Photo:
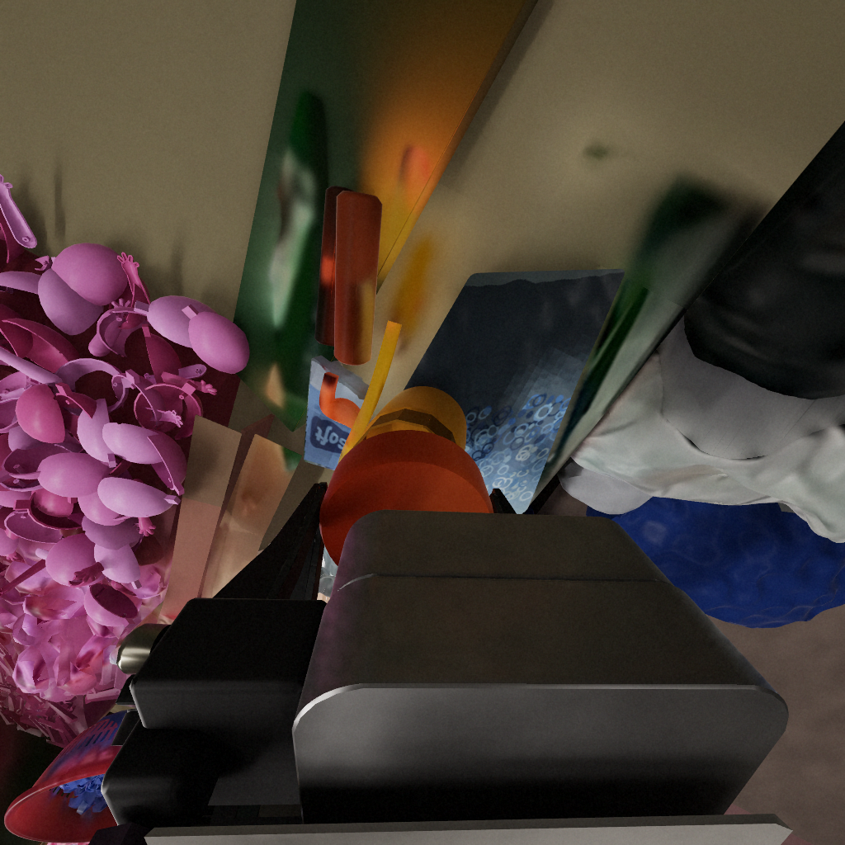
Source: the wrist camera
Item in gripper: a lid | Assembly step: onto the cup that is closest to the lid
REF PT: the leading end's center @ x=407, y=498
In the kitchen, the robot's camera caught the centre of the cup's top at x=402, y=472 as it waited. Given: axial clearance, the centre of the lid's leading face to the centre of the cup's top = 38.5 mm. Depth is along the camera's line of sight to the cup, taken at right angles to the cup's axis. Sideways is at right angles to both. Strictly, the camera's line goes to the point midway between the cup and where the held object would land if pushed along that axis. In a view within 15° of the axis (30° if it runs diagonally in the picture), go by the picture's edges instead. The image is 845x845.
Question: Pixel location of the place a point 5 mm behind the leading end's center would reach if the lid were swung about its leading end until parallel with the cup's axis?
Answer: x=405, y=504
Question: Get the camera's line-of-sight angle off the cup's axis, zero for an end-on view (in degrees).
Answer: 30°
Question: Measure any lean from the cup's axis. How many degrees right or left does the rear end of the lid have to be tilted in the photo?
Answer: 12° left.
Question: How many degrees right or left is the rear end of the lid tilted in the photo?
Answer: 12° right.
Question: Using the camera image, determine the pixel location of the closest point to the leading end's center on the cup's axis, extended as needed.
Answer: x=385, y=509
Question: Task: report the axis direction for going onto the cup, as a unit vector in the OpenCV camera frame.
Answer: [0.16, -0.32, 0.93]
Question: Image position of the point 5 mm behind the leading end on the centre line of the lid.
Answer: x=407, y=505
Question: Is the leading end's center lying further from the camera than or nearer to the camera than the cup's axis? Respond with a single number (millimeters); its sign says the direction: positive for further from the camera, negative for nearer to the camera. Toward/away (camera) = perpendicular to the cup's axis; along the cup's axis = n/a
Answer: -10.8
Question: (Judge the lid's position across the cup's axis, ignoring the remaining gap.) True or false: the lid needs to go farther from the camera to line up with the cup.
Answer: True
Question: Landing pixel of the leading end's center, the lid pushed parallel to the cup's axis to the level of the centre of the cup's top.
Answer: x=421, y=461
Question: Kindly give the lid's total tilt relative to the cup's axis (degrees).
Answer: 12°
